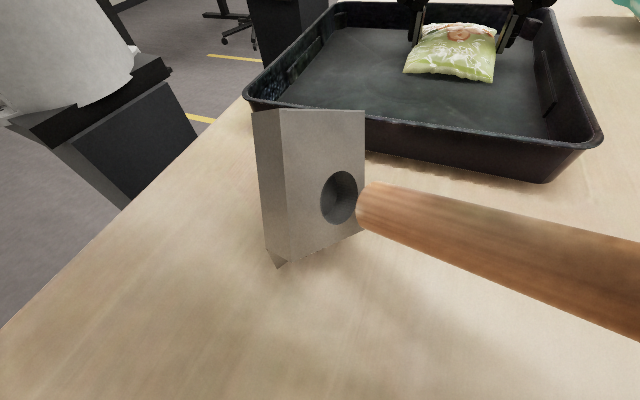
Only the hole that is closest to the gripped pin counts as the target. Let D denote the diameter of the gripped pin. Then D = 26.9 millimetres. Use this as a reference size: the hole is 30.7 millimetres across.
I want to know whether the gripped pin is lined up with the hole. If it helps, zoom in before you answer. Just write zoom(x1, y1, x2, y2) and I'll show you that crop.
zoom(320, 80, 620, 380)
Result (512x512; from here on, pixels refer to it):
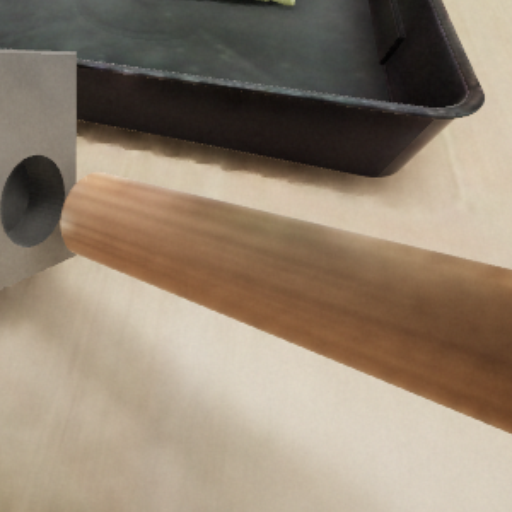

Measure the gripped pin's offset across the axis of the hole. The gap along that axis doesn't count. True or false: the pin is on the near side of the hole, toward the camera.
False

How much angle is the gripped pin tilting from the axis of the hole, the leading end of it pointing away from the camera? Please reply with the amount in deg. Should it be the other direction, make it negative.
-1
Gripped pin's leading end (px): (85, 212)
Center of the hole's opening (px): (34, 201)
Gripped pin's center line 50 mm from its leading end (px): (252, 266)
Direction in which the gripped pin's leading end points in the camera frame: [-0.67, -0.25, 0.70]
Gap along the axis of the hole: 14.1 mm
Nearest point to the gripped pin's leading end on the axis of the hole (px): (68, 209)
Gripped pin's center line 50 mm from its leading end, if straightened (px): (256, 249)
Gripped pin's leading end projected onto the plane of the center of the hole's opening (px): (51, 204)
